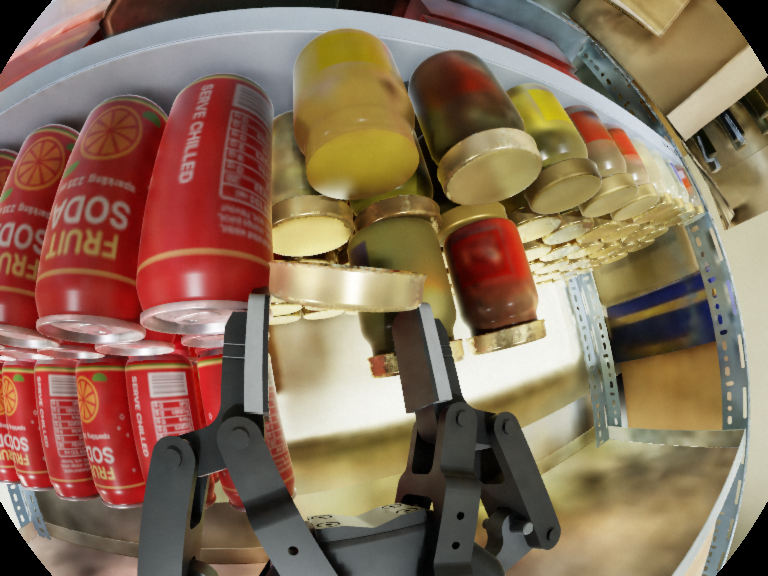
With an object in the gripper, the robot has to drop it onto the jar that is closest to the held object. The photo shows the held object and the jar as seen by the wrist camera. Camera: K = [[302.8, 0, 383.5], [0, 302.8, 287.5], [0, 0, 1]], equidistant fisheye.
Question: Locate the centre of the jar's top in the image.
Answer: (363,169)

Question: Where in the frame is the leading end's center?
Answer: (347,266)

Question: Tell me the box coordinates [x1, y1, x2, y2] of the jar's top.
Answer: [306, 129, 419, 200]

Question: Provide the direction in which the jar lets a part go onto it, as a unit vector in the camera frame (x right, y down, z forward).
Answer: [-0.19, -0.95, 0.24]

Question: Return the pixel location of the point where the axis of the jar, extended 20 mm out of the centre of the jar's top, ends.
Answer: (372,214)

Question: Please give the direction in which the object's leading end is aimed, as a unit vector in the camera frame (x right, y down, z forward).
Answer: [0.09, -0.99, -0.08]

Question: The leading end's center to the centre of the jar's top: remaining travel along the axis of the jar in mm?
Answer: 38 mm

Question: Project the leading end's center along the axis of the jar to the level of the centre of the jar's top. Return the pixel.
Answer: (334,172)

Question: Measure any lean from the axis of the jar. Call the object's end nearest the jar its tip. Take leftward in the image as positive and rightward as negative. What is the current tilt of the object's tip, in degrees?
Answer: -15°

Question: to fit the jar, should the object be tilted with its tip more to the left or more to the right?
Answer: left

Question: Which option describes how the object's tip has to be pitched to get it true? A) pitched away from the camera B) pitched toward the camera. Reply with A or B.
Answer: A

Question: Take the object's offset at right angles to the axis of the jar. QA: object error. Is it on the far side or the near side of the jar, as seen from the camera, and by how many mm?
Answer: Near side, 1 mm

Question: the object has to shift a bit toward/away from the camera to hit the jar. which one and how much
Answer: away, 1 mm

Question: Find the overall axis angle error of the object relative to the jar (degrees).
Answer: 25 degrees
